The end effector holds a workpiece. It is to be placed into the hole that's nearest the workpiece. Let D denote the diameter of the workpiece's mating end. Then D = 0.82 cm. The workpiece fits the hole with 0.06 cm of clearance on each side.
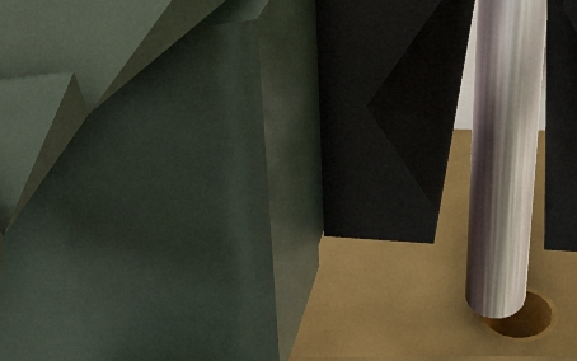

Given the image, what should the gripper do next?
Swing the workpiece's rear end 5 deg away from the camera, pivoting on its leading end. Shift the workpiece 3.1 mm right and 1.7 mm toward the camera. Then guide it straight in.
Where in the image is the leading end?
(495, 297)
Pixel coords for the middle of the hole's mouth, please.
(517, 312)
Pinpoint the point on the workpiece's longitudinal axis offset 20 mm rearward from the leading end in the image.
(502, 176)
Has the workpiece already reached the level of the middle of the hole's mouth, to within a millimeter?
Yes
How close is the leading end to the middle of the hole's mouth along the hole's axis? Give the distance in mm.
0.9 mm
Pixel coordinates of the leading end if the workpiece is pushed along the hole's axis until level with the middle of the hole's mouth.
(494, 302)
